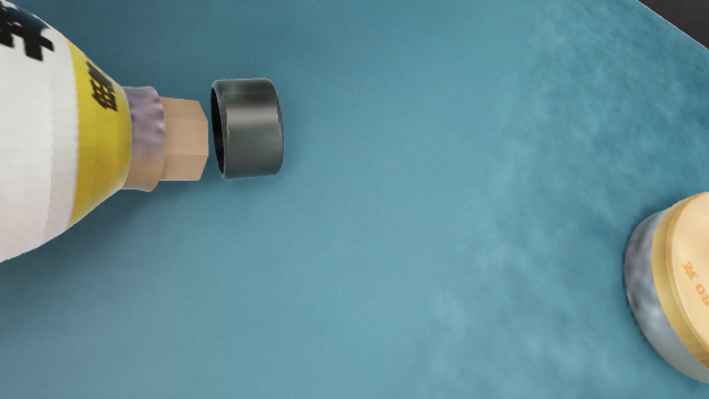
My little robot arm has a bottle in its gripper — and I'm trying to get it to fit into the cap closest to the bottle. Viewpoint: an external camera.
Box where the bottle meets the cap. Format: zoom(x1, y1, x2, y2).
zoom(0, 10, 350, 360)
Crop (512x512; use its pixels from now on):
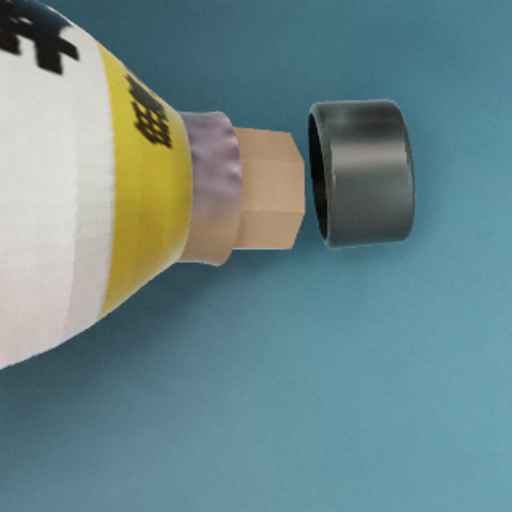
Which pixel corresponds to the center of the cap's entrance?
[317, 177]
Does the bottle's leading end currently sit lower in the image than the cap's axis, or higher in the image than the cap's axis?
lower
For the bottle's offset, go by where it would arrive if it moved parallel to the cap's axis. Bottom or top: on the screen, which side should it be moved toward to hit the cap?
top
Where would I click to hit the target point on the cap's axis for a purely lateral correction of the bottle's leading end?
[280, 180]
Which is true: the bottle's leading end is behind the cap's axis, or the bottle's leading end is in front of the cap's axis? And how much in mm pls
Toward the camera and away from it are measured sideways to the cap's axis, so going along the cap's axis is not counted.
Hard to tell from this view: somewhere between 4.0 mm in front and 9.0 mm behind. I'd look again from closer, or from another side.
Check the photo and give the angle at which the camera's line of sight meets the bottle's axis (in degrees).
69°
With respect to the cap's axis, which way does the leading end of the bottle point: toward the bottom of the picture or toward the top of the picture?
down
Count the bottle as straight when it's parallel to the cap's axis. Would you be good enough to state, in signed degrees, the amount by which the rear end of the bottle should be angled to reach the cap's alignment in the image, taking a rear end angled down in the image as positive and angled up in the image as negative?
+7°
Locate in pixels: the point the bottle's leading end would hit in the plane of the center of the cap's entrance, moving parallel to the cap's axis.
[318, 189]
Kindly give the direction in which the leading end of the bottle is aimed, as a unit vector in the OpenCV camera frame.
[0.78, -0.02, 0.63]
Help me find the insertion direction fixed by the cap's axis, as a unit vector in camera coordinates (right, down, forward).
[0.93, -0.12, 0.34]
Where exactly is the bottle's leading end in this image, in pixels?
[281, 192]
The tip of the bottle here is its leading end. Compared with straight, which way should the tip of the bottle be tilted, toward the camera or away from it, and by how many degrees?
Toward the camera, 18°
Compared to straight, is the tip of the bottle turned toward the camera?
No
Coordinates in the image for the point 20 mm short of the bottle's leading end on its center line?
[176, 187]
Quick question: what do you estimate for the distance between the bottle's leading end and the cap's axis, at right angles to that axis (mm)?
2.6 mm
